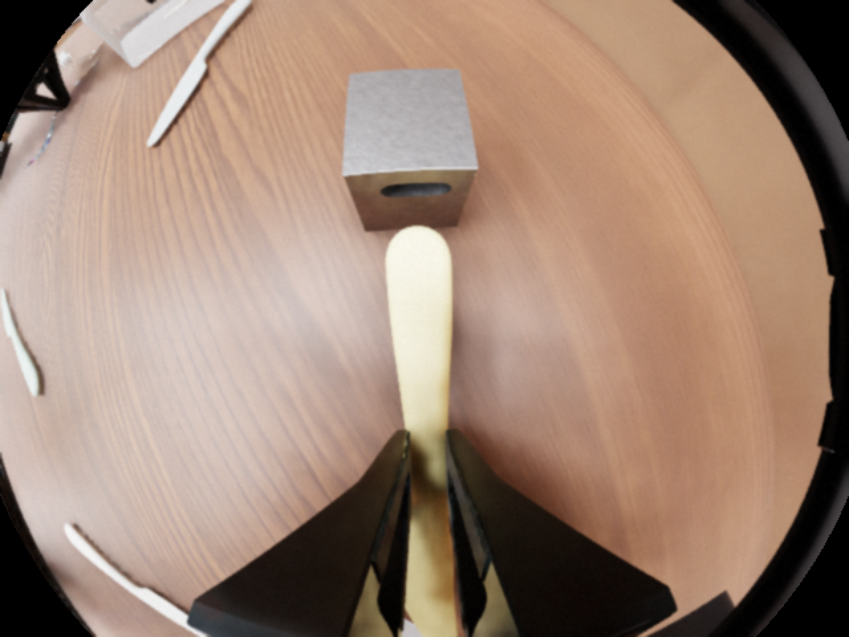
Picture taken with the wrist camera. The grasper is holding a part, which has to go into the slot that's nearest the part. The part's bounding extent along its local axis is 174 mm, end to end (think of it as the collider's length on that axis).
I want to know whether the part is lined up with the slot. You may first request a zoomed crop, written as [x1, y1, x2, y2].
[270, 170, 620, 520]
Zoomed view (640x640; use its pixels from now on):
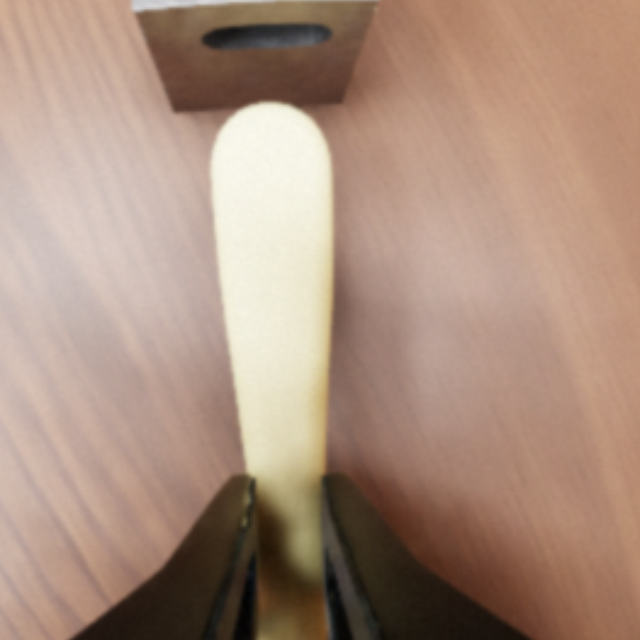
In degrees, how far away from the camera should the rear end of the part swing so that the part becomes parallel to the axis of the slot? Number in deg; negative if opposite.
4
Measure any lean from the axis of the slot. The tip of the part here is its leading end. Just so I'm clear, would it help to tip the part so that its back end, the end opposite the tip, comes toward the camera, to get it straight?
No
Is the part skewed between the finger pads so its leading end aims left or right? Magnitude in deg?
left, 2°
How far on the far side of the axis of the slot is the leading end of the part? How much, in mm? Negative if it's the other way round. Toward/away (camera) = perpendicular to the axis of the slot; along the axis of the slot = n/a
12.9
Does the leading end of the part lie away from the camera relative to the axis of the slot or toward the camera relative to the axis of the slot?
away
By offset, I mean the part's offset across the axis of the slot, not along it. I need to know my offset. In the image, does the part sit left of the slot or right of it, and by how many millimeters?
Left of it, 0.7 mm
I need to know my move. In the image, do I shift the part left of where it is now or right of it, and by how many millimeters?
Right of it, 0.7 mm
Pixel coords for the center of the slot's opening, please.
[267, 36]
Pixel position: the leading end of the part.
[267, 104]
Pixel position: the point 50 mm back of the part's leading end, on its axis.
[282, 368]
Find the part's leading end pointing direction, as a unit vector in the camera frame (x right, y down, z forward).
[-0.06, -0.98, 0.16]
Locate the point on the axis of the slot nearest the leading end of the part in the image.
[269, 77]
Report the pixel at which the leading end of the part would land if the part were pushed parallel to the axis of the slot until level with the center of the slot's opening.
[265, 67]
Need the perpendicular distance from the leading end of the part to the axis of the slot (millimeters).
12.9 mm
